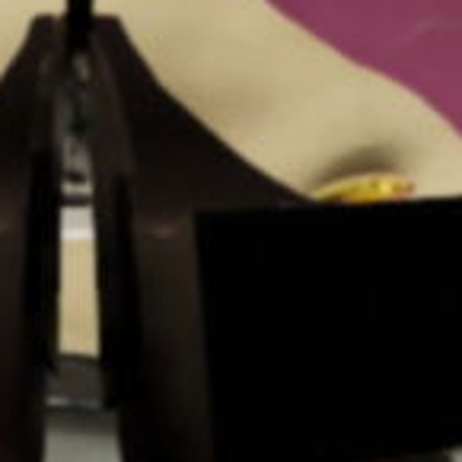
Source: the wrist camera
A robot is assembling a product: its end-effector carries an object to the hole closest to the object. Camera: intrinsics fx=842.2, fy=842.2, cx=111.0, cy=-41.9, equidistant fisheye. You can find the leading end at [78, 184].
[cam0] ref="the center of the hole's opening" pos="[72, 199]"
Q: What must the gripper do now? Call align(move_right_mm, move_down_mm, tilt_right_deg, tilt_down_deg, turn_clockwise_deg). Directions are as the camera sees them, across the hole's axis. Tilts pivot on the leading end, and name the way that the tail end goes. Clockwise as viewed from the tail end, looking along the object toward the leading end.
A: align(-1.7, 4.8, 0, 4, 0)
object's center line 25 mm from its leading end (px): [78, 166]
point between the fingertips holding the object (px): [78, 2]
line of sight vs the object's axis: 11.7°
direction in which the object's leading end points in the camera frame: [-0.04, 0.46, 0.89]
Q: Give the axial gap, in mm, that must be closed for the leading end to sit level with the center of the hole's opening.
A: Unclear from nearly end-on: about 0 to 24 mm. A look from the side would help.
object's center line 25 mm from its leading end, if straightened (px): [78, 171]
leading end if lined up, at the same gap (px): [72, 199]
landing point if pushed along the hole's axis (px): [78, 184]
